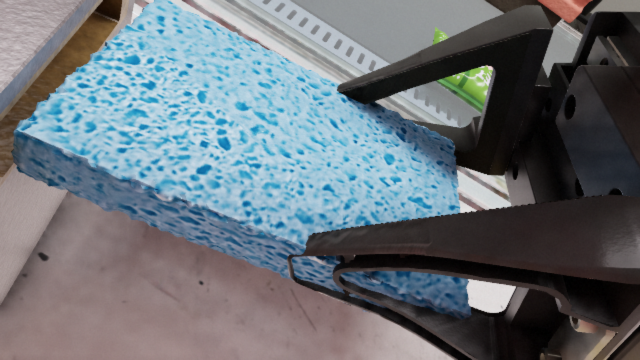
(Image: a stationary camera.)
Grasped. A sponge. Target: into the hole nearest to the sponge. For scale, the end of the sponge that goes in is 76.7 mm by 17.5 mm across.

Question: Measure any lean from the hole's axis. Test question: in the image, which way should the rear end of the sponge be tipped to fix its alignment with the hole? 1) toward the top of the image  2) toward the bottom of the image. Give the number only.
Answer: 1

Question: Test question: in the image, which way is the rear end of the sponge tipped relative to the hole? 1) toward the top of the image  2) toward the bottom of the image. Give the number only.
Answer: 2

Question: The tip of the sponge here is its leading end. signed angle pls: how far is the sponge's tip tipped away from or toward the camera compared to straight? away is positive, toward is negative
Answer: +6°

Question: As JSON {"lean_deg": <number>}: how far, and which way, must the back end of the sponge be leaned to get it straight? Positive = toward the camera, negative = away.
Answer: {"lean_deg": -6}

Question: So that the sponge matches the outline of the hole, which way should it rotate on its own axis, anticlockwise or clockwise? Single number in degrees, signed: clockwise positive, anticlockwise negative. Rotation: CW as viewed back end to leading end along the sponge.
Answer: 0
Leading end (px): x=95, y=67
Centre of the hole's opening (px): x=73, y=60
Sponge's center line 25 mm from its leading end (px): x=178, y=104
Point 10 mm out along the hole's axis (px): x=109, y=74
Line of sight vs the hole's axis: 75°
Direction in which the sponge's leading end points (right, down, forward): [-0.90, -0.40, -0.19]
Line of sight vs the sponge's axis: 71°
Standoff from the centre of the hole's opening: 5.8 mm
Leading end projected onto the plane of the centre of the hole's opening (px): x=74, y=59
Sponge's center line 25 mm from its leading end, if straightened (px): x=181, y=100
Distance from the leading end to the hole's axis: 0.5 mm
